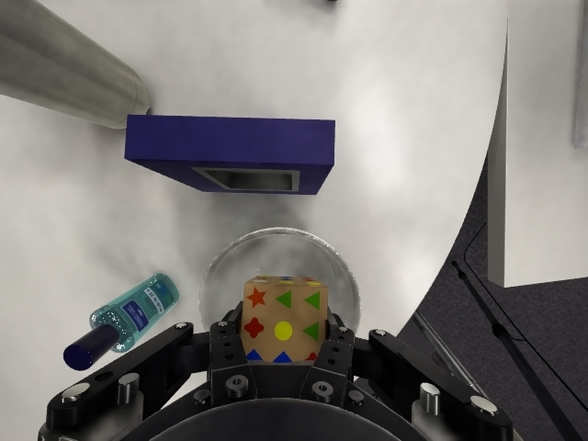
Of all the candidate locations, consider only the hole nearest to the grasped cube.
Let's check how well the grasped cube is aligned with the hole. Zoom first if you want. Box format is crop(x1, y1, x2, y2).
crop(170, 110, 450, 390)
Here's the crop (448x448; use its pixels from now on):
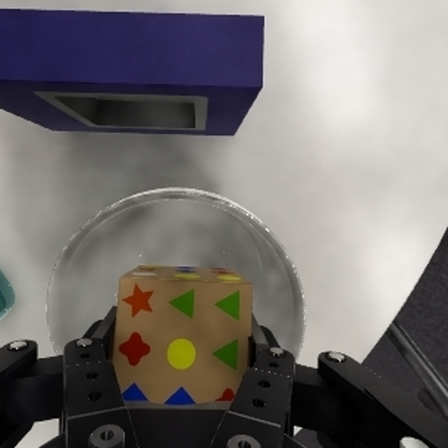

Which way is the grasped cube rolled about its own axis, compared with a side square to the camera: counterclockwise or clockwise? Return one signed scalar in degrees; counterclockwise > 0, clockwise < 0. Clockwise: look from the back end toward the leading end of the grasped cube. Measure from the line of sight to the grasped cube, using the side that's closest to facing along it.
0.1

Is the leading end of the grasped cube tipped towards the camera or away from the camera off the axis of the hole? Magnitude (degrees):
away, 6.8°

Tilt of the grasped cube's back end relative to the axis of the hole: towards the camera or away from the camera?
towards

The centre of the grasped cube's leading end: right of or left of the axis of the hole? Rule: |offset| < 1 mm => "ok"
right
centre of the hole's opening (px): (136, 115)
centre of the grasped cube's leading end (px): (186, 270)
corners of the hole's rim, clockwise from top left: (50, 95), (194, 100), (196, 128), (95, 125)
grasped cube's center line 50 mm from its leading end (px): (181, 384)
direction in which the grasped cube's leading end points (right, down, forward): [0.03, -0.99, 0.17]
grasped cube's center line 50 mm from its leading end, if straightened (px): (182, 378)
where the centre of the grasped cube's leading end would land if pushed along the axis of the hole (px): (191, 117)
